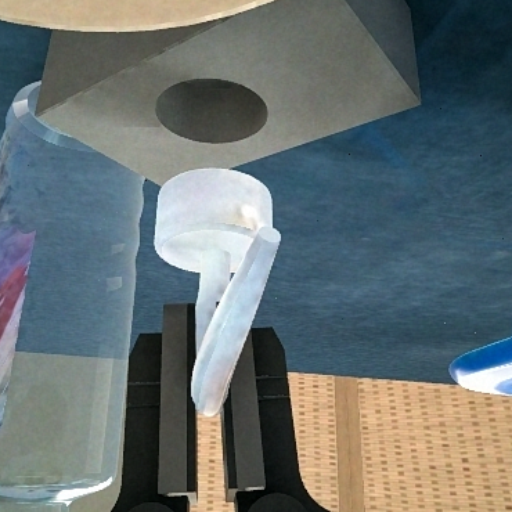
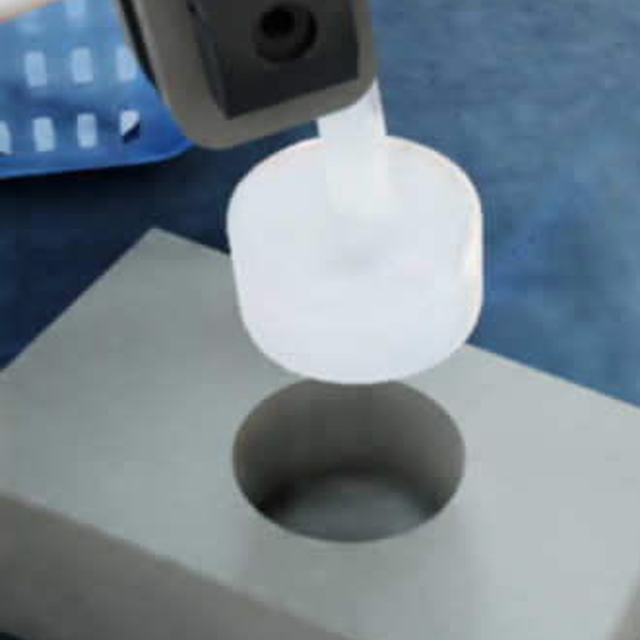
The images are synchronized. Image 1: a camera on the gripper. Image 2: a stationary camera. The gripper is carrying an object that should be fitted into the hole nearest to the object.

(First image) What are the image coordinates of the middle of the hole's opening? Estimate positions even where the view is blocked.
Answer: (211, 113)
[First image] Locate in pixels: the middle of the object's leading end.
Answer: (215, 195)
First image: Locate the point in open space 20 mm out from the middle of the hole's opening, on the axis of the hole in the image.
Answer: (207, 175)
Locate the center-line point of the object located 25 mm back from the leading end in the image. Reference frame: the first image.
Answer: (213, 281)
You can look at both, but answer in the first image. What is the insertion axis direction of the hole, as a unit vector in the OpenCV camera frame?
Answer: [0.03, -0.91, 0.41]
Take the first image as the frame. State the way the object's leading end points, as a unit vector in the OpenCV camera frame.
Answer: [0.00, -0.88, 0.48]
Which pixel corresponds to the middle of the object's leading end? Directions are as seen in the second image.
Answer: (363, 307)
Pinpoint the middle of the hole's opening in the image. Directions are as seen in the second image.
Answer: (350, 453)
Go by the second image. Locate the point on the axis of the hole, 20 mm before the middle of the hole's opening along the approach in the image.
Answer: (351, 350)
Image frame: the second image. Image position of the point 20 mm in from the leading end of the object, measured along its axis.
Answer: (351, 183)
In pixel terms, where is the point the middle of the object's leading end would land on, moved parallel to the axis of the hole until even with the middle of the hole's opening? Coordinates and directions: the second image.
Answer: (361, 437)
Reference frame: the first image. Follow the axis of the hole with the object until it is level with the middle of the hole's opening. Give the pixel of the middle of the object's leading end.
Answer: (219, 119)
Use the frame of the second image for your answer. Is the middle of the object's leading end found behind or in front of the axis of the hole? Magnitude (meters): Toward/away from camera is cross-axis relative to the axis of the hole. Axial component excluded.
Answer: 0.0031 m behind
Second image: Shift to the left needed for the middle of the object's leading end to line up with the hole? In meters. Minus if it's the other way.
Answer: 0.0016
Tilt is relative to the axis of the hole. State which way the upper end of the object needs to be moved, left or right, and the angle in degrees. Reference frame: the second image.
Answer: Right, 5 degrees
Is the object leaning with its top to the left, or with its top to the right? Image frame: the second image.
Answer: Top to the left
